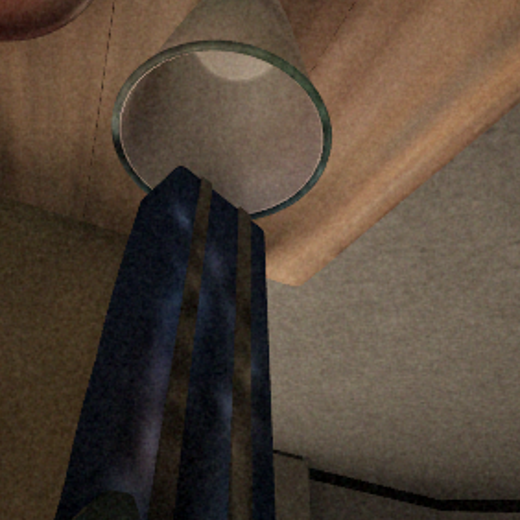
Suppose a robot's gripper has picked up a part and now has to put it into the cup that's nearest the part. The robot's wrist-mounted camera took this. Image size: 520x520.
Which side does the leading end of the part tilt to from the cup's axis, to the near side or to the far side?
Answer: Far side
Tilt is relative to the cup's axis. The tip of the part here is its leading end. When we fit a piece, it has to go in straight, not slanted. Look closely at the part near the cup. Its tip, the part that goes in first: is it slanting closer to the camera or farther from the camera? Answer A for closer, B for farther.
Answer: B
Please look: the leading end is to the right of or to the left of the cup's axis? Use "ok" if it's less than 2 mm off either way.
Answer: ok
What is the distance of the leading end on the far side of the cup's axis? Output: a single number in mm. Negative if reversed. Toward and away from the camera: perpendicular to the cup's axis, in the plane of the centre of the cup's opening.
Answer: 21
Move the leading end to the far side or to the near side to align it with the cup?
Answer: Near side
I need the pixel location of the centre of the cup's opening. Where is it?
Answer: [216, 152]
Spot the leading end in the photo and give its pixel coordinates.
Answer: [204, 213]
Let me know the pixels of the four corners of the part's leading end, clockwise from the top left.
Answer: [140, 199], [183, 159], [267, 227], [221, 257]
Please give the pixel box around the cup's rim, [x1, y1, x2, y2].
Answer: [116, 51, 324, 219]
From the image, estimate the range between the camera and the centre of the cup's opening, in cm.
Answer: 18.6 cm
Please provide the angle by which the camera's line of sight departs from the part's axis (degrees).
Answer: 41°
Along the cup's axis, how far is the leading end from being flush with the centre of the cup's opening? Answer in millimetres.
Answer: 22 mm
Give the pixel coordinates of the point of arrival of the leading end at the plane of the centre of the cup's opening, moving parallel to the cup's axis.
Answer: [210, 182]
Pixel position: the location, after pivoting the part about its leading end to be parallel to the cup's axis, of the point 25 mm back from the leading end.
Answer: [197, 255]
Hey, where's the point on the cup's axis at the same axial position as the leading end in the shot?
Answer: [211, 184]
